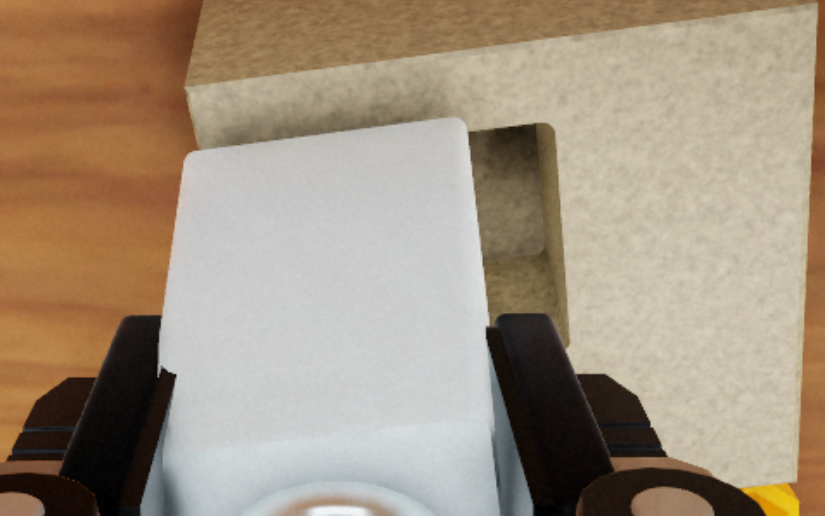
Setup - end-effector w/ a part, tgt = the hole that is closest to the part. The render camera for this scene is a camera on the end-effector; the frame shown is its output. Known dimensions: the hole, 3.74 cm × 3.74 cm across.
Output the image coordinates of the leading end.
(343, 257)
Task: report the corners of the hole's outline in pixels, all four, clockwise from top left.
(264, 158), (554, 120), (570, 351), (309, 382)
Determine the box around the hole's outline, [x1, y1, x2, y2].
[264, 120, 570, 382]
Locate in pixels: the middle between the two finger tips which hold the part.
(336, 412)
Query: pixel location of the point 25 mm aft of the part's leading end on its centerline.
(341, 359)
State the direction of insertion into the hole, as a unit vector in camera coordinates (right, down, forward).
[-0.01, -0.50, 0.86]
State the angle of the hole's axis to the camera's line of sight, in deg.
34.4
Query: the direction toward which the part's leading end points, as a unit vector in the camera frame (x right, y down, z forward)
[0.00, -0.39, 0.92]
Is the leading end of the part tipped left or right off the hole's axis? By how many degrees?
0.2 degrees right
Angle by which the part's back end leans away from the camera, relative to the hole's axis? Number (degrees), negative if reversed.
-7.5
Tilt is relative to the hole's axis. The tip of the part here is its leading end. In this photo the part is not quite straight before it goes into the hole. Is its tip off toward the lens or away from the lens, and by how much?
Away from the lens, 7.5°
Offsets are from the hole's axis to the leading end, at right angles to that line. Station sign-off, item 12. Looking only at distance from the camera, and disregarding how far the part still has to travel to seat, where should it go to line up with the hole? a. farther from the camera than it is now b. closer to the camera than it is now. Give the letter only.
a
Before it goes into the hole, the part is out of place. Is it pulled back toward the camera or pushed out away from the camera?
Pulled back
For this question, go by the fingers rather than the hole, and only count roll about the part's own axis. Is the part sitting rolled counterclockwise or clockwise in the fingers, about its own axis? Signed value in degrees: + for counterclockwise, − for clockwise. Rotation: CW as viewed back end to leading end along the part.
7.7
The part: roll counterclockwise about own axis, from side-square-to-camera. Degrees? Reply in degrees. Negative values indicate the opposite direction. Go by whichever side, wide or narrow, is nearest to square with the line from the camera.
9.0
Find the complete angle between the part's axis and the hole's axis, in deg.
7.5
